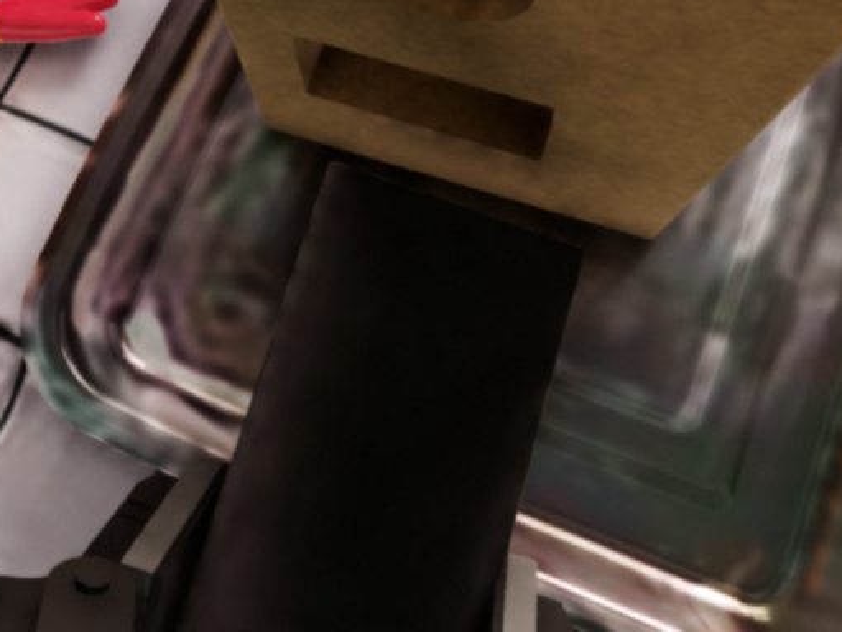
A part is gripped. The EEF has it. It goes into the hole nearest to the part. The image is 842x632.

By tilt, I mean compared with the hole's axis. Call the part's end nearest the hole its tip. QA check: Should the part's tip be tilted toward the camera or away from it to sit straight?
The tip should be tilted 5° toward the camera.
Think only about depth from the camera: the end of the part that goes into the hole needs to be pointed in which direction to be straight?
Toward the camera
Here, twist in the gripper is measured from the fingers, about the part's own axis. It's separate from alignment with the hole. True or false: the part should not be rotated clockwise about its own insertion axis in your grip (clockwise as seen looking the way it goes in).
True
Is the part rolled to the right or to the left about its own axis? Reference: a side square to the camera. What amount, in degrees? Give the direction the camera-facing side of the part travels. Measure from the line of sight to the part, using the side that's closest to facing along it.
right, 7 degrees
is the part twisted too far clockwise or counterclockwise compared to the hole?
clockwise
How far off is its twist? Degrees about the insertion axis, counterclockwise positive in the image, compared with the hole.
-9
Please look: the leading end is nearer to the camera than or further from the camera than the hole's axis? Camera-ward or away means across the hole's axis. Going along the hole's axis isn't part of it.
further
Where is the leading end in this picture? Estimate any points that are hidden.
[444, 223]
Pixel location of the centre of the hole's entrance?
[422, 101]
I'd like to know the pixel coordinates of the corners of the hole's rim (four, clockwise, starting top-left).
[290, 34], [560, 110], [539, 161], [305, 93]
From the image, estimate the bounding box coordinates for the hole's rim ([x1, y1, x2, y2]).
[290, 34, 560, 161]
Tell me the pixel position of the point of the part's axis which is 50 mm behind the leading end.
[366, 486]
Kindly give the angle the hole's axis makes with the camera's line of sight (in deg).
71 degrees
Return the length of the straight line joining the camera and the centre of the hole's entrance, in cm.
20.9 cm
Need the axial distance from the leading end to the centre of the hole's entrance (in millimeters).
20.1 mm
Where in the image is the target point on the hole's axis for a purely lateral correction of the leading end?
[390, 199]
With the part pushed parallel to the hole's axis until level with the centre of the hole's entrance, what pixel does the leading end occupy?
[473, 126]
